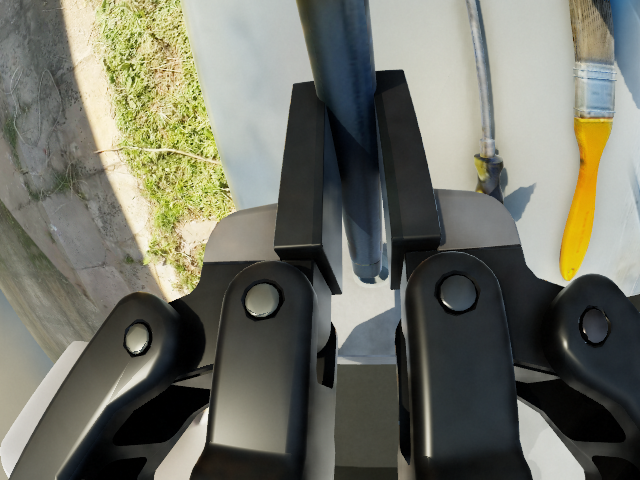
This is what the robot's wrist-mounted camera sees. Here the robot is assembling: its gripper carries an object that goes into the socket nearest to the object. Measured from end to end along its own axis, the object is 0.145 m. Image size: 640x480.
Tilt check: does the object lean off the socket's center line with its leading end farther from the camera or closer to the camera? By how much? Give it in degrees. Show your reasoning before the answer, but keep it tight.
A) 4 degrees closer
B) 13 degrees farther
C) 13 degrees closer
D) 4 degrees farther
If it were straight, the object would be seen about 23° from end-on
It's seen about 27° from end-on
Its back end leans 27 - 23 = 4° farther from the camera, so its leading end points closer to the camera
=> A
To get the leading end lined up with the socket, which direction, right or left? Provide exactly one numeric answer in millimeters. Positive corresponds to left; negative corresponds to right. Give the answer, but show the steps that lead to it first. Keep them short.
Leading end at (367, 266), socket at (372, 268)
Gap along the axis ≈ 3.3 mm
Pushed straight in, it lands at (368, 269)
Its miss has a component of 4.8 px left
Scale that way ≈ 2.66 px/mm
Offset = 4.8 / 2.66 = 1.8 mm
=> -1.8
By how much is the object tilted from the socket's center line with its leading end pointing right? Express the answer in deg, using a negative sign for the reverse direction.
-4
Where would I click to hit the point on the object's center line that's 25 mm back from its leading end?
(363, 228)
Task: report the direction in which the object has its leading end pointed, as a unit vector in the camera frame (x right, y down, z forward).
[0.17, 0.51, 0.84]
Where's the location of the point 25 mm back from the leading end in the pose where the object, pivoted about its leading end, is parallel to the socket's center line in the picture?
(359, 234)
